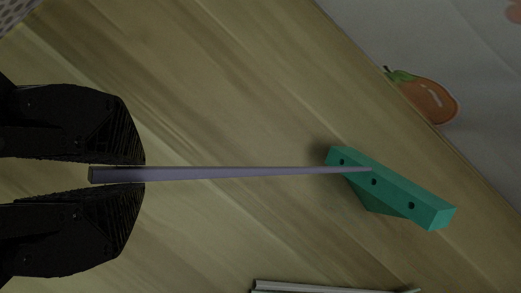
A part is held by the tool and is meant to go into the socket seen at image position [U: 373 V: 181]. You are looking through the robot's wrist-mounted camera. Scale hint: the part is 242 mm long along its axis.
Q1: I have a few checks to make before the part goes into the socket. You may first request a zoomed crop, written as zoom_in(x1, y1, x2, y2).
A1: zoom_in(330, 120, 430, 220)
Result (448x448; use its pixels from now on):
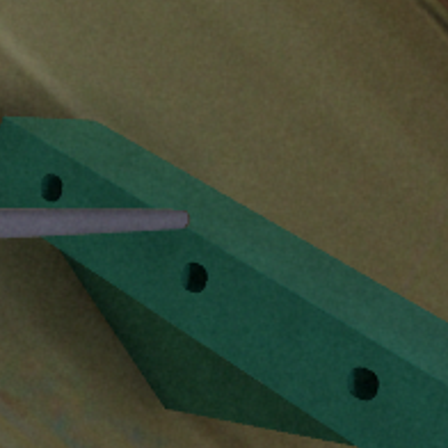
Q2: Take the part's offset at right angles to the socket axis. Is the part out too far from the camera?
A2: No
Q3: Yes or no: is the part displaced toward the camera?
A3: Yes
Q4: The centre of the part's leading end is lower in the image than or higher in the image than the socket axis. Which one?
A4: Higher
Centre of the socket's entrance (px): (193, 277)
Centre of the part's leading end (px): (182, 219)
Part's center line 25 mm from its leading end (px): (109, 220)
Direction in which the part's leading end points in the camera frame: [0.76, 0.03, 0.64]
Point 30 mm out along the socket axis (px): (109, 282)
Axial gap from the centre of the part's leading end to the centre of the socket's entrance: 18.1 mm
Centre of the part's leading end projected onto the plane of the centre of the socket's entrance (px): (231, 218)
